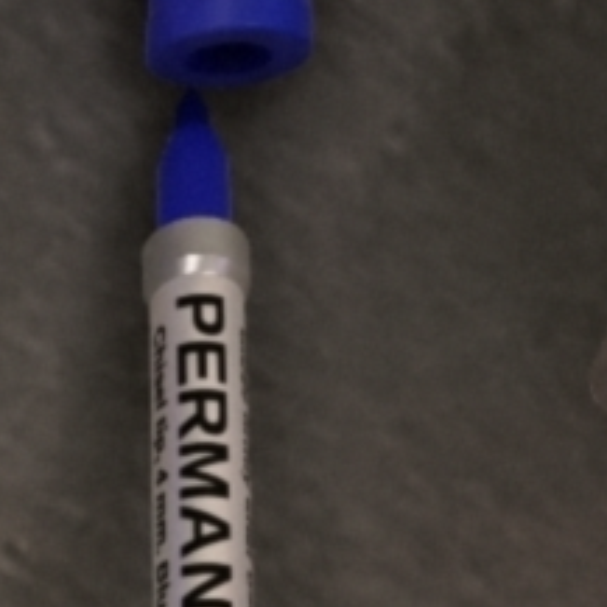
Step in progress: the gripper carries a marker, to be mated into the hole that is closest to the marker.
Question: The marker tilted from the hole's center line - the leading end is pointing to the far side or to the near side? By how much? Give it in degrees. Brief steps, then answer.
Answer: If it were straight, the marker would be seen about 71° from end-on
It's seen about 47° from end-on
Its rear end leans 71 - 47 = 24° to the near side, so its leading end points to the far side
So: 24° to the far side
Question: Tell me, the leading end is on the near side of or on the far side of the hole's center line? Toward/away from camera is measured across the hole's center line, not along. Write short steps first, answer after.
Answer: Leading end at (191, 92), hole at (228, 59)
Gap along the axis ≈ 2.1 mm
Pushed straight in, it lands at (191, 74)
Its miss has a component of 12.6 px to the far side
Scale that way ≈ 3.11 px/mm
Offset = 12.6 / 3.11 = 4.1 mm
So: far side
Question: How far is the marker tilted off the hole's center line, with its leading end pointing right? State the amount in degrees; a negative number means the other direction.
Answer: -2
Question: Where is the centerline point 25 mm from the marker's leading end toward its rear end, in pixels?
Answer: (194, 267)
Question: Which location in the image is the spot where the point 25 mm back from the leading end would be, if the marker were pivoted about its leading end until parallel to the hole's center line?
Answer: (189, 308)
